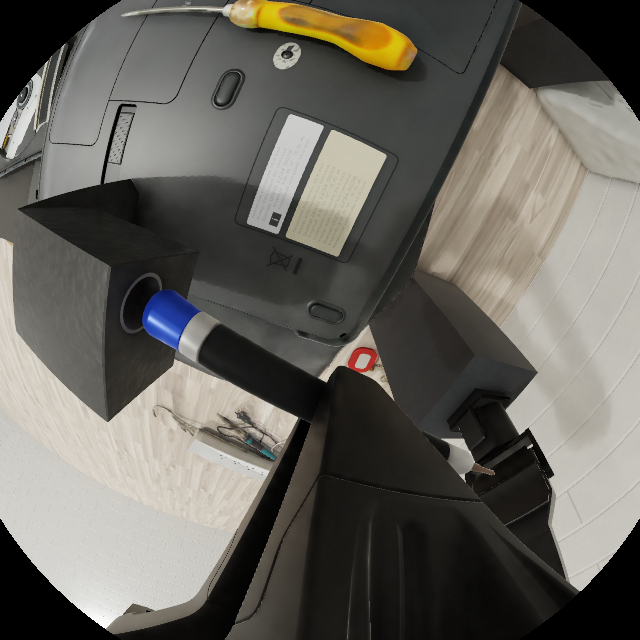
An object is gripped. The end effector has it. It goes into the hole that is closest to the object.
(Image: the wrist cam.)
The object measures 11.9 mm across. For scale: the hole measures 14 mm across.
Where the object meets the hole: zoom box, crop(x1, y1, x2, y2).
crop(90, 180, 360, 450)
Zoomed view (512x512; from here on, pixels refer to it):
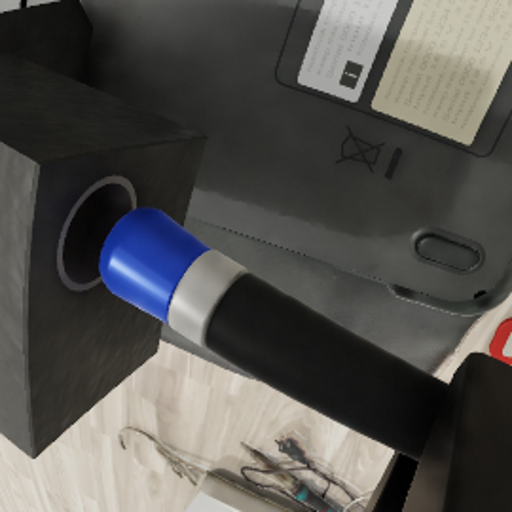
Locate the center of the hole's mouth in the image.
[99, 234]
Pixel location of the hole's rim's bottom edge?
[76, 283]
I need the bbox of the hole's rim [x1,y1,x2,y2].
[62, 182, 131, 284]
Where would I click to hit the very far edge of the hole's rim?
[122, 247]
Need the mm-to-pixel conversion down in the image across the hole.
7.7
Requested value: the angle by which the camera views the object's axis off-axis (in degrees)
62
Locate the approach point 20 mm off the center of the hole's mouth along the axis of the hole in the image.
[222, 301]
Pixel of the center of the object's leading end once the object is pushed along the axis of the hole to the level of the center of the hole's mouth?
[99, 229]
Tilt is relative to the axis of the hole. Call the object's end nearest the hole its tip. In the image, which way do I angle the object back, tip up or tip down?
Tip down
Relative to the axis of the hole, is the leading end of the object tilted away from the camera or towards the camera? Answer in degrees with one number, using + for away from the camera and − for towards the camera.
-3
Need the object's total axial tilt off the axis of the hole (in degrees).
5
